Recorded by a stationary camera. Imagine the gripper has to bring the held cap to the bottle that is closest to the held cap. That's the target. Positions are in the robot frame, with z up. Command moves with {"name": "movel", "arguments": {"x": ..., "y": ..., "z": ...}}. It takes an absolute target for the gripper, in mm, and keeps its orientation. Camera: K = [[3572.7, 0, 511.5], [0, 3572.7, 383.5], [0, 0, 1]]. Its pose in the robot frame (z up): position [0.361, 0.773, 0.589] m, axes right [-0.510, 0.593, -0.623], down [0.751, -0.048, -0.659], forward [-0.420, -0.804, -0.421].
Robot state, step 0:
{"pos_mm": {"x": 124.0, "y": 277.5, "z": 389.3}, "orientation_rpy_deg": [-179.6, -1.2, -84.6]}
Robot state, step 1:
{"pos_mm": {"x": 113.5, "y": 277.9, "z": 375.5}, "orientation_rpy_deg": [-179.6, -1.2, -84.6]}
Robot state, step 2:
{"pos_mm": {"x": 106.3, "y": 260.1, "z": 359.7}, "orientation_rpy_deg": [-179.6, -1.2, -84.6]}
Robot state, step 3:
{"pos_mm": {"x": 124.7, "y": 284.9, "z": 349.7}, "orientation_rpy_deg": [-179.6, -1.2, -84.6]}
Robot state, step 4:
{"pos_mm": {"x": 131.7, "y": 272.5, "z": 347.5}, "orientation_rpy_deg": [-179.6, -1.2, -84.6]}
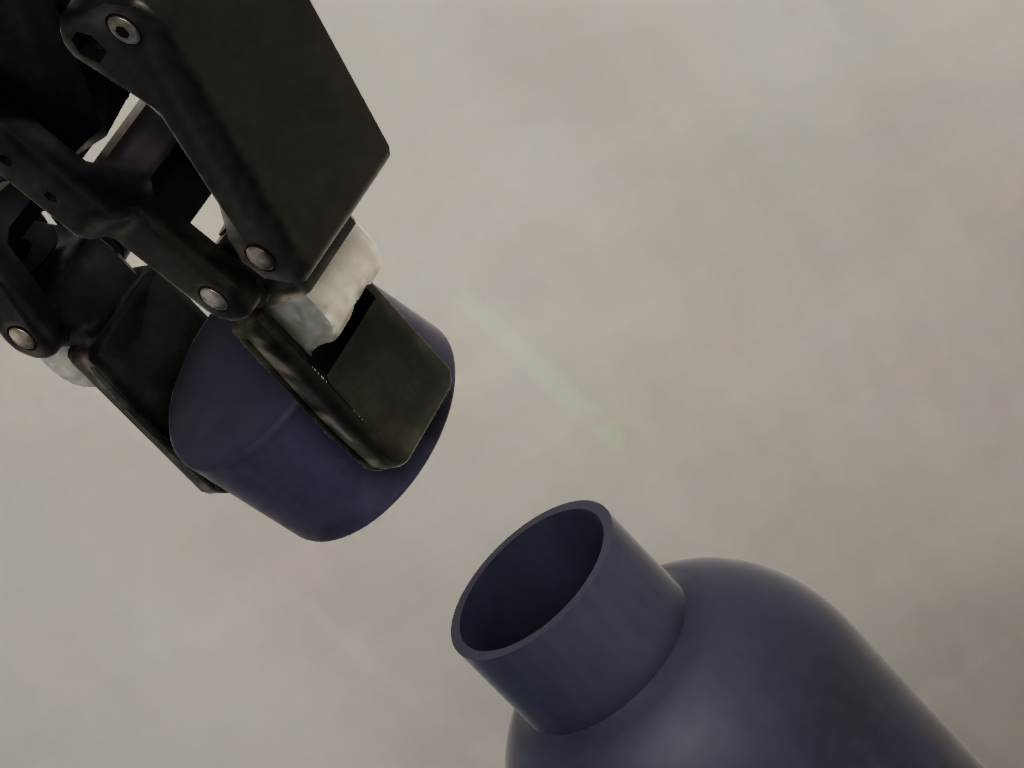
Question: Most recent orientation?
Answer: [-179.6, -1.2, -84.6]
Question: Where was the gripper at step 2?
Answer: {"x": 106.3, "y": 260.1, "z": 359.7}
